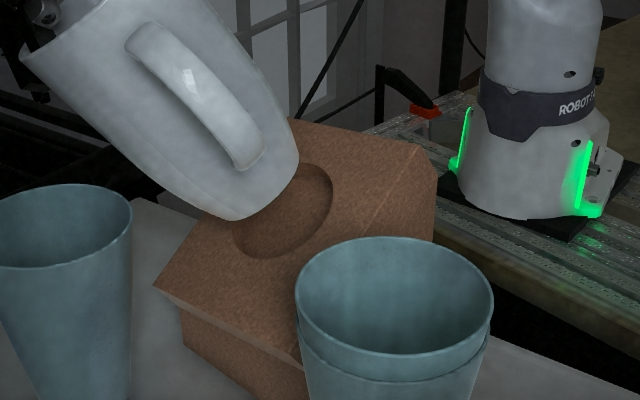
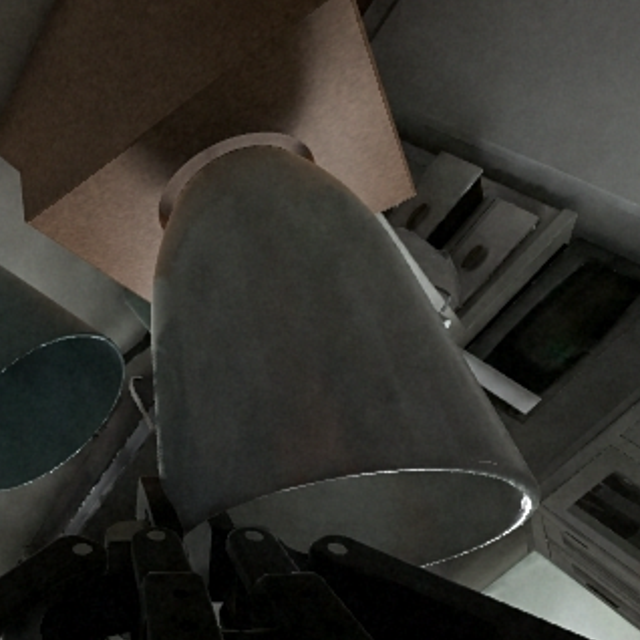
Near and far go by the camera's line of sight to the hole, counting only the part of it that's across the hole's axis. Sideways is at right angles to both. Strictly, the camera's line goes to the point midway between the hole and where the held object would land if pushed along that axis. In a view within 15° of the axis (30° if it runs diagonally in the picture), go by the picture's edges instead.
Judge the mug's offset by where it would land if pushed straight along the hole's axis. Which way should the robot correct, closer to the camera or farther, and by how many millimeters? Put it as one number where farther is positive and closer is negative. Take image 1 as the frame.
-11.0 mm
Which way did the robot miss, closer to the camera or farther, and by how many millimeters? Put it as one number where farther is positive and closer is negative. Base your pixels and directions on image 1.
+11.0 mm
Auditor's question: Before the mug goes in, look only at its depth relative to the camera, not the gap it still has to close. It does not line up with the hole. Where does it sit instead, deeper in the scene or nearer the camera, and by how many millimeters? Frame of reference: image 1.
Deeper in the scene, 11.0 mm
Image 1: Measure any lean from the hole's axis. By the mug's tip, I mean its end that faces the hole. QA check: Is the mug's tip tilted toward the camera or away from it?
The tip is tilted 13° toward the camera.
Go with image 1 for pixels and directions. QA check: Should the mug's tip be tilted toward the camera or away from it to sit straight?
The tip should be tilted 13° away from the camera.
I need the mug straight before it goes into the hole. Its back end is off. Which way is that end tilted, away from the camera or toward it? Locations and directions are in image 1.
Away from the camera.
